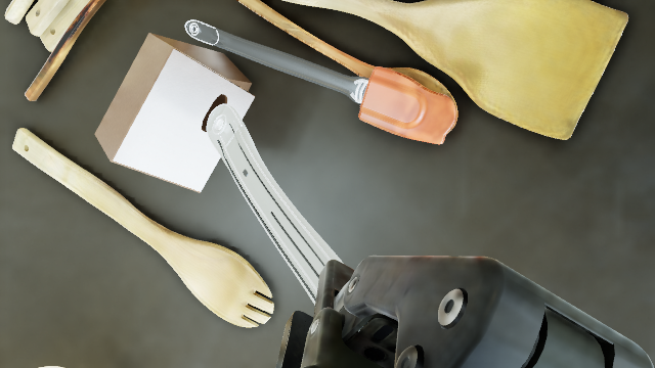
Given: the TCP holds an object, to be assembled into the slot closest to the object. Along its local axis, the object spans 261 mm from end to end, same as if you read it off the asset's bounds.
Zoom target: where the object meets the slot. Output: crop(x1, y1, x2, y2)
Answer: crop(170, 50, 310, 190)
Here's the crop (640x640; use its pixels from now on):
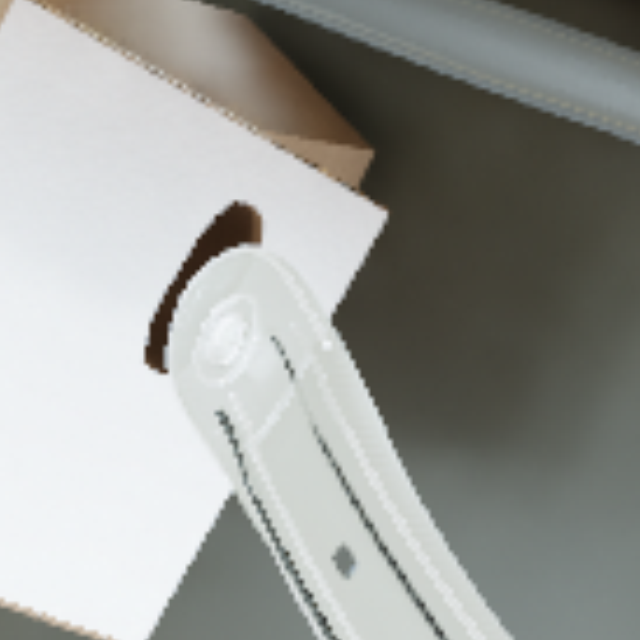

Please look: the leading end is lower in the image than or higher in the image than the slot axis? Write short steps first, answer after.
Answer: Leading end at (202, 285), slot at (202, 288)
Gap along the axis ≈ 6.3 mm
Pushed straight in, it lands at (184, 271)
Its miss has a component of 21.0 px toward the top of the picture
Scale that way ≈ 7.25 px/mm
Offset = 21.0 / 7.25 = 2.9 mm
Answer: Higher

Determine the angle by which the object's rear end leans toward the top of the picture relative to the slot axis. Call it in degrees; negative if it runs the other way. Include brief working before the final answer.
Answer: Leading end at (202, 285)
50 mm back along its center line: (341, 499)
If it were straight, that would be at (374, 420)
The difference has a component of 72.6 px toward the bottom of the picture
At about 8.08 px/mm, that's 72.6 / 8.08 = 9.0 mm
Its rear end leans asin(9.0 / 50) = 10° that way, so its leading end points toward the top of the picture
Answer: -10

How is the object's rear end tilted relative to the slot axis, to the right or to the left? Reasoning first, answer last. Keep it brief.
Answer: Leading end at (202, 285)
50 mm back along its center line: (341, 499)
If it were straight, that would be at (374, 420)
The difference has a component of 38.5 px to the left
At about 8.43 px/mm, that's 38.5 / 8.43 = 4.6 mm
Its rear end leans asin(4.6 / 50) = 5° that way, so its leading end points to the right
Answer: Left
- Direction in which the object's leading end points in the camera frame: [-0.48, -0.59, 0.65]
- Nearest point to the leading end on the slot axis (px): (221, 303)
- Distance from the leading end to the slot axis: 3.6 mm
